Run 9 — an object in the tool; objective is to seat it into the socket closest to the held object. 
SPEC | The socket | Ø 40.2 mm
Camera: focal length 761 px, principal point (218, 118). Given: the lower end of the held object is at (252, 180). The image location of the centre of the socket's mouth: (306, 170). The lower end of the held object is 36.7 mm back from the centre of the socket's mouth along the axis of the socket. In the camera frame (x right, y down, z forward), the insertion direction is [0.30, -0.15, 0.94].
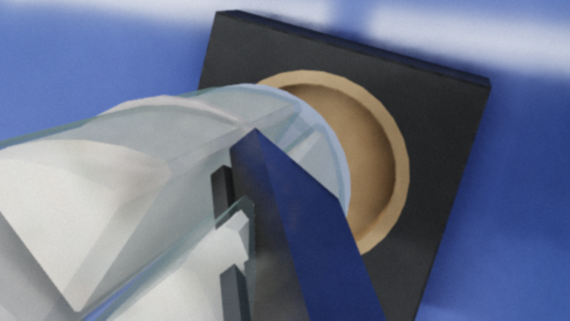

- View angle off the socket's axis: 17 degrees
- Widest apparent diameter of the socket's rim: 175 px
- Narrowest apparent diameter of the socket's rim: 166 px
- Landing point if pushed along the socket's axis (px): (294, 143)
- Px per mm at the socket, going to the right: 4.3
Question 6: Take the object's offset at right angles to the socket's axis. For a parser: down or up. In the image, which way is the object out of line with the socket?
up
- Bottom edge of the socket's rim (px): (304, 254)
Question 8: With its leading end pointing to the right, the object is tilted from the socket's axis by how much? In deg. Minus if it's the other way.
1
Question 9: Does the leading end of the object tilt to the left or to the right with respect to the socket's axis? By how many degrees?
Right, 1 degree
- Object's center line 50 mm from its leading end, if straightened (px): (147, 275)
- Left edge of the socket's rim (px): (223, 164)
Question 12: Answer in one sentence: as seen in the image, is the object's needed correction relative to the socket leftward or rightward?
Its needed correction is rightward.
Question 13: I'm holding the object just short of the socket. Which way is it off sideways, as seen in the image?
Left.
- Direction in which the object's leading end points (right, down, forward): [0.32, -0.16, 0.94]
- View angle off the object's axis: 21 degrees
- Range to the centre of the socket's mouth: 17.6 cm
